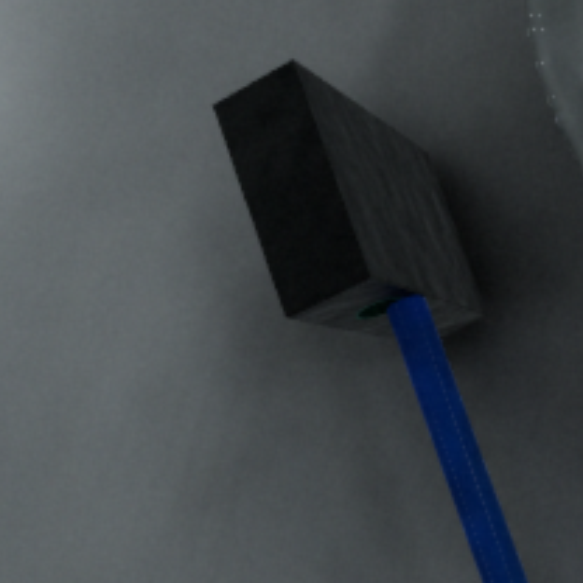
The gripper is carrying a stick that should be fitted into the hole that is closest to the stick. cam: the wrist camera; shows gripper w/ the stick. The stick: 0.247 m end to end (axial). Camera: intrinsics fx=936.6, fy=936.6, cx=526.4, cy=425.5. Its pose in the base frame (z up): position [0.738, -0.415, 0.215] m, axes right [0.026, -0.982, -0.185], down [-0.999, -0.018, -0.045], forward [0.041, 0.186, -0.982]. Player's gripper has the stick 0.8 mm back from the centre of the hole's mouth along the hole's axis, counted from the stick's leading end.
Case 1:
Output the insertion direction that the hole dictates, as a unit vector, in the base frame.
[0.93, 0.37, 0.00]
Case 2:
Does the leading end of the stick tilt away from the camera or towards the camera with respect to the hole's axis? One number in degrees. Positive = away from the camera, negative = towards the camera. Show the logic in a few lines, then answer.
If it were straight, the stick would be seen about 74° from end-on
It's seen about 70° from end-on
Its back end leans 74 - 70 = 4° towards the camera, so its leading end points away from the camera
So: 4
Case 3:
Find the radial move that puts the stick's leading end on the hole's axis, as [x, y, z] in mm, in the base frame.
[-1.7, 4.3, 1.8]
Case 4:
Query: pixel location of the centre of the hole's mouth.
(380, 308)
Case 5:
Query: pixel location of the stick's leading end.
(406, 305)
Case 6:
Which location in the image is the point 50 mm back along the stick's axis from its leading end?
(494, 545)
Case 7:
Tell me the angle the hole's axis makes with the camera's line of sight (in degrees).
74°
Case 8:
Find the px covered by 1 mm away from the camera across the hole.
1.4
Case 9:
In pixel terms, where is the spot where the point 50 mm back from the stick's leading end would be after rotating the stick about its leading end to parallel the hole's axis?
(493, 546)
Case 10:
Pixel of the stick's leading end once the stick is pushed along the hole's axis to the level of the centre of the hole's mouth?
(404, 301)
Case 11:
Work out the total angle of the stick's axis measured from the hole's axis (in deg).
5°
